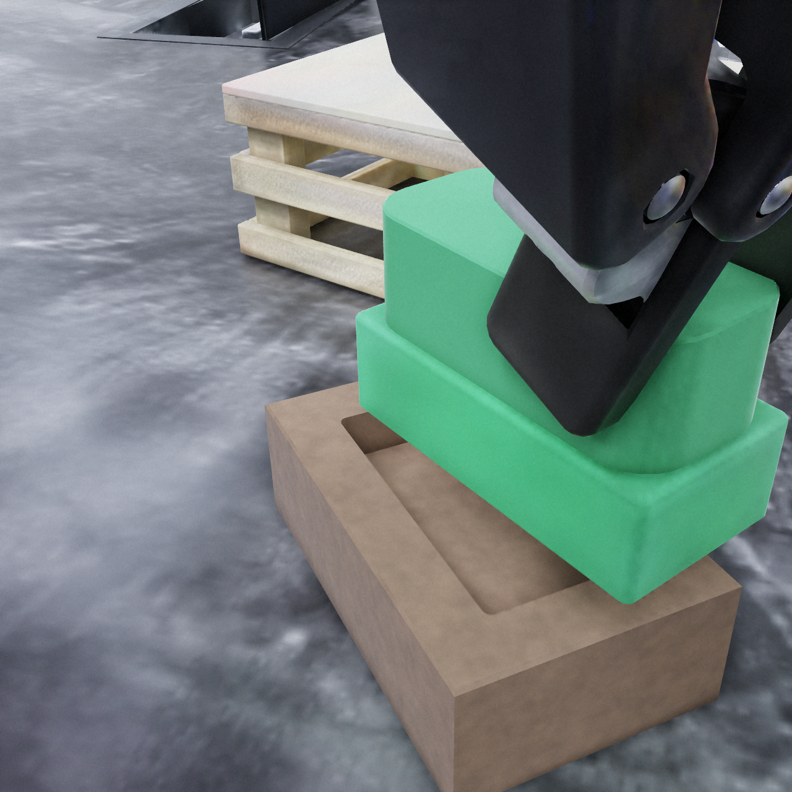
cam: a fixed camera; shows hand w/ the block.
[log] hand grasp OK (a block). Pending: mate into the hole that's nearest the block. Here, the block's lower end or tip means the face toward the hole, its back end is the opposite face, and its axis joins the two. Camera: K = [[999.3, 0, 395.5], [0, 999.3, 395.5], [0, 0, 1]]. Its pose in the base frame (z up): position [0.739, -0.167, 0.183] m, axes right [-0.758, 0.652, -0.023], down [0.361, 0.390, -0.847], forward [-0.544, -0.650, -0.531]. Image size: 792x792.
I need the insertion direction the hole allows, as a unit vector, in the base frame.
[0.00, 0.00, -1.00]

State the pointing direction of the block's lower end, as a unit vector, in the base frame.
[-0.01, -0.02, -1.00]

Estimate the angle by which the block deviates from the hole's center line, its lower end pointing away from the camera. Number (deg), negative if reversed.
1

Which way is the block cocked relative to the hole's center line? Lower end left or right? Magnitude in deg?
1 deg left

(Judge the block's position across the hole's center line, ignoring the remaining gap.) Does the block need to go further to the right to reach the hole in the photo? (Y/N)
N

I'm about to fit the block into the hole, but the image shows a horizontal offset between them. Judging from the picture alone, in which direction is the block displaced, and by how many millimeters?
Right, 11.4 mm.

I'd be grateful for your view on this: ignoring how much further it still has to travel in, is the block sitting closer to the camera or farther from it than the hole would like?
closer

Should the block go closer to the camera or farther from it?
Farther

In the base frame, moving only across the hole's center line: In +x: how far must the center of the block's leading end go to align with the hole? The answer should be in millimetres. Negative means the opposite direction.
-5.8

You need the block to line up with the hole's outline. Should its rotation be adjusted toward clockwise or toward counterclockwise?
It should be adjusted toward clockwise.

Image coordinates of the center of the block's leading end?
[545, 454]

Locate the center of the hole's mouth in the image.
[479, 481]

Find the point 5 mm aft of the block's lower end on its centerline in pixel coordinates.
[547, 429]

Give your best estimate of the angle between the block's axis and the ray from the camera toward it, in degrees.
53

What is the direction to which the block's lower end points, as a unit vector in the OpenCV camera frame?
[0.02, 0.83, 0.55]

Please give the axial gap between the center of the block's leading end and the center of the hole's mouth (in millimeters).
19.9

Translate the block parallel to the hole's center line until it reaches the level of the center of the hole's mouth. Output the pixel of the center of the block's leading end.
[539, 547]
